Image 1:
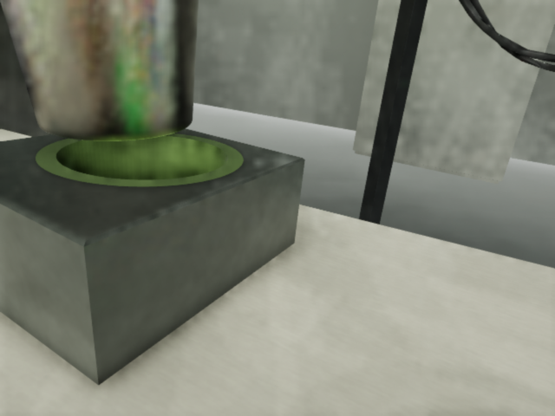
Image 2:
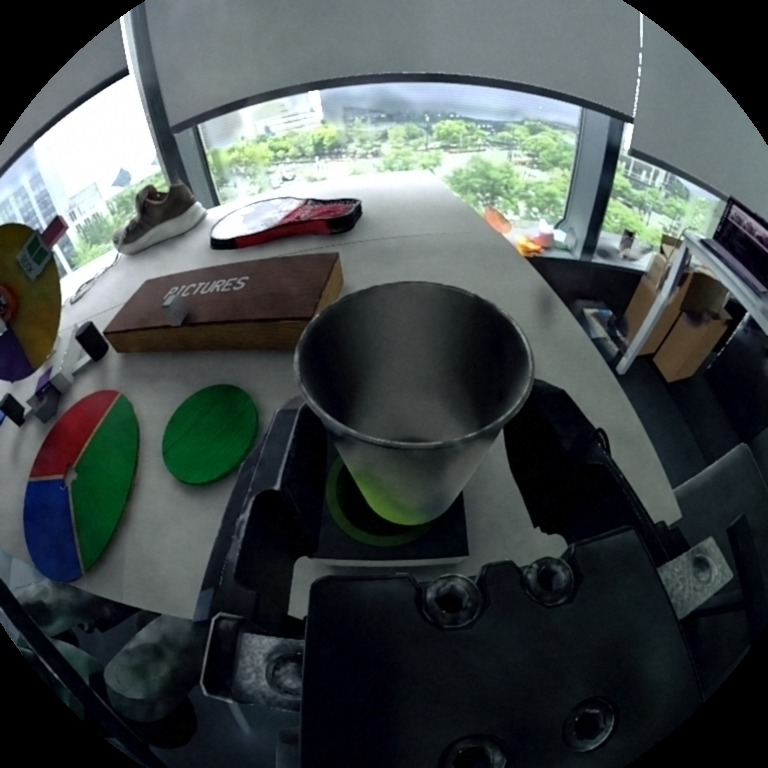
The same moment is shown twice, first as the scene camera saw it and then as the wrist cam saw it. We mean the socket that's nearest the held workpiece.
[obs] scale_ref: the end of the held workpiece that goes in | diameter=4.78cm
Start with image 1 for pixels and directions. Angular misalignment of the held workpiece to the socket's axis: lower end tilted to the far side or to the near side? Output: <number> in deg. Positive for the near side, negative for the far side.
-2
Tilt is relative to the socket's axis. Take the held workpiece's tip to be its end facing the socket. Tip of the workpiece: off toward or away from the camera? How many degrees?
Away, 2°
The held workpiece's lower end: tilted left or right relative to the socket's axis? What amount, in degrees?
3° right
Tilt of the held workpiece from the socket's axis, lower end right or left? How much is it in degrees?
3° right
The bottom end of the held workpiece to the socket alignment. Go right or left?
Right
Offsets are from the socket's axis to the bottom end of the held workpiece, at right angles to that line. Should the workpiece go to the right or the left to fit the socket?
It should go to the right.
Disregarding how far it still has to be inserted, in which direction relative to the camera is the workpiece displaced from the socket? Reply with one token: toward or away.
away
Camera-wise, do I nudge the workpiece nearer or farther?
nearer
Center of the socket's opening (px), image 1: [147, 153]
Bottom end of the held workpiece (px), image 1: [120, 122]
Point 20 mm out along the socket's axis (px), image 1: [145, 86]
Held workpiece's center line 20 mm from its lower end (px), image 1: [112, 54]
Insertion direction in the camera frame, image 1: [-0.09, 0.92, 0.38]
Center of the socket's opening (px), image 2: [386, 486]
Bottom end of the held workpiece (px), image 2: [410, 479]
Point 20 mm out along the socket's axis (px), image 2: [383, 470]
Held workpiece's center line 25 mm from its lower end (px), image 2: [411, 453]
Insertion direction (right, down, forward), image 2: [0.07, 0.62, 0.78]
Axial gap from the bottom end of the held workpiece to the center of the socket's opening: 7.4 mm
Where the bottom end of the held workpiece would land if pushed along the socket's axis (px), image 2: [410, 484]
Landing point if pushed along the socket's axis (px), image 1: [121, 145]
